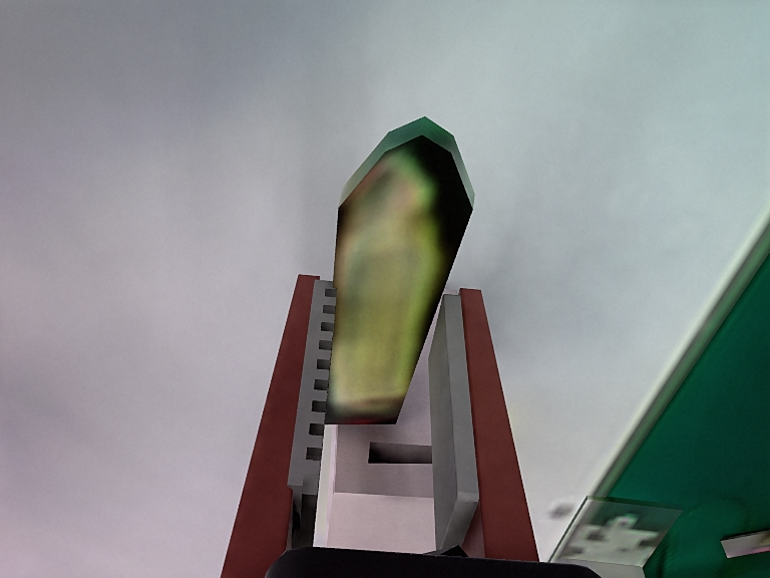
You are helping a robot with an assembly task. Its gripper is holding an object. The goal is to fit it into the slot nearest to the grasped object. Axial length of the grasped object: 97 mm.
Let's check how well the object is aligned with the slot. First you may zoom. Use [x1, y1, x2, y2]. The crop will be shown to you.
[210, 100, 600, 490]
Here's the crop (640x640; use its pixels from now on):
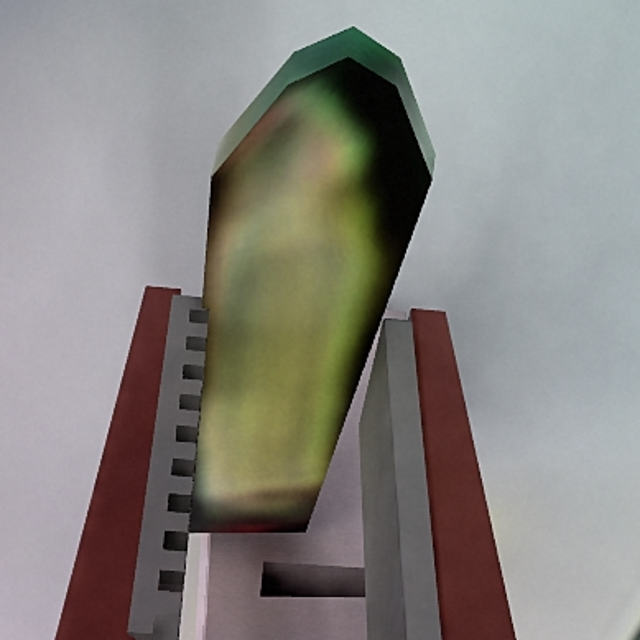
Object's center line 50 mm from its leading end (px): [280, 348]
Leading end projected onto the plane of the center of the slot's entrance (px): [247, 529]

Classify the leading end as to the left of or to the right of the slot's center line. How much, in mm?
Left, 13.4 mm

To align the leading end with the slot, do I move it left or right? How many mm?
Right, 13.4 mm

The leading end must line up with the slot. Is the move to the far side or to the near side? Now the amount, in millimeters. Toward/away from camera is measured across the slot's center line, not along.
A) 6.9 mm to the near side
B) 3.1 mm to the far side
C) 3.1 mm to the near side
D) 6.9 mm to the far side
A

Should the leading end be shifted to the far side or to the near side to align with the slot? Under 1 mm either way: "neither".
Near side
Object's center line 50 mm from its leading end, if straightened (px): [286, 257]
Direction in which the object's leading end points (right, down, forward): [-0.10, 0.55, 0.83]
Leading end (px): [247, 522]

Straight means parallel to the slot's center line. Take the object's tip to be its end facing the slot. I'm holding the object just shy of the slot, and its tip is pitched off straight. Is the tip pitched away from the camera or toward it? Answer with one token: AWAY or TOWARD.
AWAY
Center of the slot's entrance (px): [329, 583]

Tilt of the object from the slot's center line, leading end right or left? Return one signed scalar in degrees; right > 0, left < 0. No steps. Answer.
-2

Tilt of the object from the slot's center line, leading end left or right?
Left
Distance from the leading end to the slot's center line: 15.1 mm
